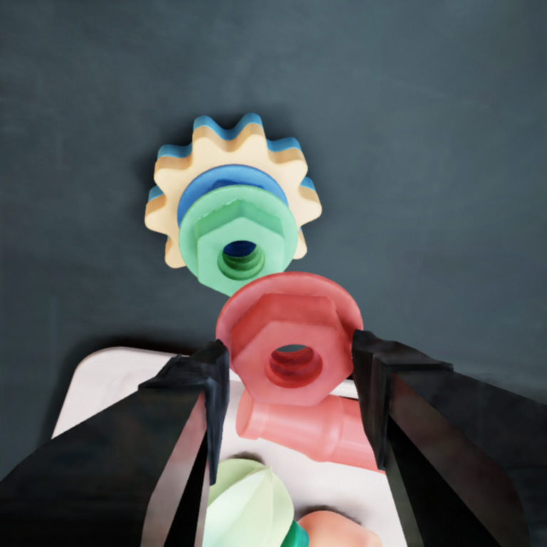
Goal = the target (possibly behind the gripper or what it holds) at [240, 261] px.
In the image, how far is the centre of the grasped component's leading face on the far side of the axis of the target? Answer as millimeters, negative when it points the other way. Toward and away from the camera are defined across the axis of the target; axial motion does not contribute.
2
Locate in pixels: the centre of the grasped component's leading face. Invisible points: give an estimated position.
(289, 330)
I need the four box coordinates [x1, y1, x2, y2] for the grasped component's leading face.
[216, 270, 361, 383]
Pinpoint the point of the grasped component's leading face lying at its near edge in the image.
(281, 270)
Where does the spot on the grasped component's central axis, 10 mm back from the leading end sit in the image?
(292, 359)
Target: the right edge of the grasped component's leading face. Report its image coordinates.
(361, 321)
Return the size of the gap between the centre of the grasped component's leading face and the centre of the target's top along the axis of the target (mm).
31
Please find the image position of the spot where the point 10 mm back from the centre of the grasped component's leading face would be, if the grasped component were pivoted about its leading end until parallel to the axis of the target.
(294, 358)
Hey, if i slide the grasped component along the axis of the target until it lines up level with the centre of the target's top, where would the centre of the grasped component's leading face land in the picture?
(275, 260)
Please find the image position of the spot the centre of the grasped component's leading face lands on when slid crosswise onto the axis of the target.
(248, 331)
